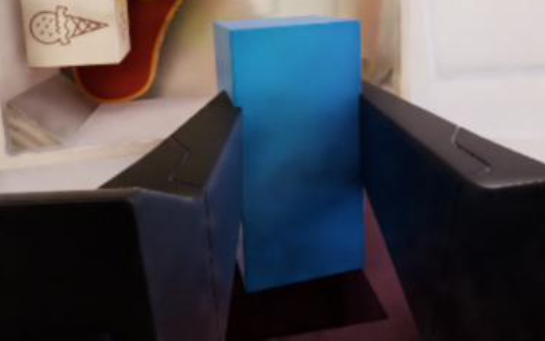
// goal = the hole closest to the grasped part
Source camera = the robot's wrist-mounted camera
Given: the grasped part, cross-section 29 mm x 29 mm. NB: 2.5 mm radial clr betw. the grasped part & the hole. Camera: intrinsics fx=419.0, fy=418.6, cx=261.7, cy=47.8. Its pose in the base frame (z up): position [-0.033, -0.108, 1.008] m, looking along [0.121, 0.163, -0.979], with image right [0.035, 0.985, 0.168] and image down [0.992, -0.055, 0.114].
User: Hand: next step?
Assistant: Twist the grasped part 7 degrees clockwise, as seen from its tail end. Move the grasped part 11.4 mm closer to the camera. Then guide it straight in.
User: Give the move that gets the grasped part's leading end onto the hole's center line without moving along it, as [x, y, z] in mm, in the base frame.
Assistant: [0.1, -2.5, 11.2]
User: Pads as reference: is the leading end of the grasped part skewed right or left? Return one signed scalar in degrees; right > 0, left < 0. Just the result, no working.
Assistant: 1
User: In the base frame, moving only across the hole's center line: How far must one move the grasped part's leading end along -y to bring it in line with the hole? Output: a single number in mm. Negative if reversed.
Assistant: 2.5
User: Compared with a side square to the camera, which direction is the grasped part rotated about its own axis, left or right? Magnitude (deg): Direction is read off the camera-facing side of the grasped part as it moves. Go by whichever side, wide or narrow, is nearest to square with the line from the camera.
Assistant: right, 16 degrees
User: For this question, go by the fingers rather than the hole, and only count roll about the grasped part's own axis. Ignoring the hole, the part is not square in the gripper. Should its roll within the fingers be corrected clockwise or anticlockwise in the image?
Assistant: Clockwise
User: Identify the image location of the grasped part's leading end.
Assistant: (289, 244)
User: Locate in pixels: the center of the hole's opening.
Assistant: (290, 275)
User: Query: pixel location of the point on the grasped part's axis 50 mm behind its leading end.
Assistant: (280, 56)
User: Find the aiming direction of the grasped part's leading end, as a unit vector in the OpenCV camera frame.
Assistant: [0.05, 0.99, 0.13]
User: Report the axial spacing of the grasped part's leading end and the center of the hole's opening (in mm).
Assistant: 0.6 mm
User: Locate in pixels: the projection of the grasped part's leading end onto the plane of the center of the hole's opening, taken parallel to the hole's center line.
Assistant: (289, 246)
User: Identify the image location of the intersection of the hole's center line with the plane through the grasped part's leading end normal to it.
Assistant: (290, 273)
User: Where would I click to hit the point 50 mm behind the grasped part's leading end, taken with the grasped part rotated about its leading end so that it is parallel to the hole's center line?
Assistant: (277, 56)
